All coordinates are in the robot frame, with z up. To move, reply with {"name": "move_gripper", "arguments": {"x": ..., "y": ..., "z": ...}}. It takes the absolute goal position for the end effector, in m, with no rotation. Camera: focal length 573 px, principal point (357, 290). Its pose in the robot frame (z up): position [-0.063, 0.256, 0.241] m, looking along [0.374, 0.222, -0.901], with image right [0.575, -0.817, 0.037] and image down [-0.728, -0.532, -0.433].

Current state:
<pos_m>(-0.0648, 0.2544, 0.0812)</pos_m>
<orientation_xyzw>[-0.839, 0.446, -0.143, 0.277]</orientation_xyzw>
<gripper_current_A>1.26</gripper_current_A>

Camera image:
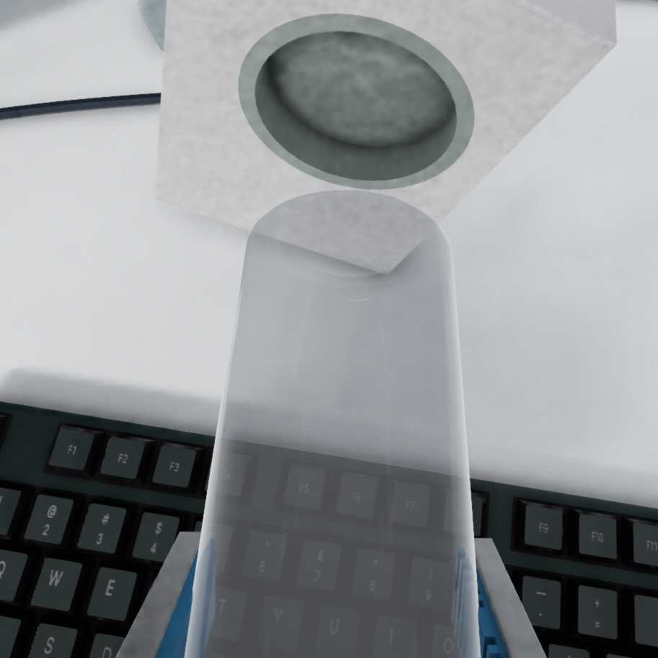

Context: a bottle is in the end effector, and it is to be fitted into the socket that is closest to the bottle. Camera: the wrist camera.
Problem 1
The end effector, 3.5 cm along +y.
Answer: {"name": "move_gripper", "arguments": {"x": -0.0648, "y": 0.2894, "z": 0.0812}}

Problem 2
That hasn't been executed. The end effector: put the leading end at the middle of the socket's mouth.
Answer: {"name": "move_gripper", "arguments": {"x": -0.0324, "y": 0.2759, "z": 0.0950}}
